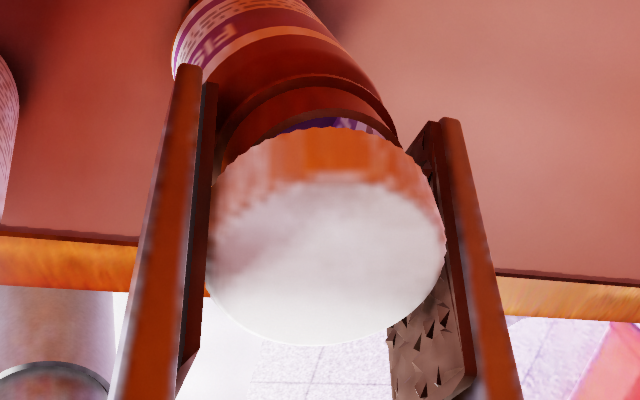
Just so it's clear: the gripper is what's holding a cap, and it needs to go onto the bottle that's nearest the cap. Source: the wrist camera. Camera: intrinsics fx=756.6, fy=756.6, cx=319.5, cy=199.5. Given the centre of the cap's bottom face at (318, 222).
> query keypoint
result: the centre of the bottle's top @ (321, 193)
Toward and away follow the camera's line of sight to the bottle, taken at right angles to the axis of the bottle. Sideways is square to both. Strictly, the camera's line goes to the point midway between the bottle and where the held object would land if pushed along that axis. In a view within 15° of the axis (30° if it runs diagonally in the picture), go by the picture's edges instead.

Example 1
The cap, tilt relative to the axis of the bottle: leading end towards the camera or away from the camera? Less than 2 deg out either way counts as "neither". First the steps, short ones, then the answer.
Leading end at (318, 222)
10 mm back along its center line: (326, 266)
If it were straight, that would be at (336, 257)
The difference has a component of 4.3 px away from the camera
At about 5.24 px/mm, that's 4.3 / 5.24 = 0.8 mm
Its tail end leans asin(0.8 / 10) = 5° that way, so its leading end points towards the camera
Final answer: towards
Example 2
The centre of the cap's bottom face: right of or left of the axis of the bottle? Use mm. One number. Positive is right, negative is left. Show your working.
Leading end at (318, 222), bottle at (321, 193)
Gap along the axis ≈ 7.0 mm
Pushed straight on, it lands at (308, 200)
Its miss has a component of 15.4 px left
Scale that way ≈ 5.99 px/mm
Offset = 15.4 / 5.99 = 2.6 mm
Final answer: -2.6
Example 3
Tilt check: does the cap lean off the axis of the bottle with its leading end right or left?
right
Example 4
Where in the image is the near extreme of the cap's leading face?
(271, 137)
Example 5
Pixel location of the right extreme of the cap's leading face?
(429, 183)
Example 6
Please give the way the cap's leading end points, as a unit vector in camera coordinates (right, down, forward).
[-0.11, -0.64, 0.76]
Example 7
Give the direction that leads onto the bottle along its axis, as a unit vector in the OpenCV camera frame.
[-0.26, -0.50, 0.82]
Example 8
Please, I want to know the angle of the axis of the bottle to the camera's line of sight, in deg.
34
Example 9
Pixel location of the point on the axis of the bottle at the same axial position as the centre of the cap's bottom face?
(333, 215)
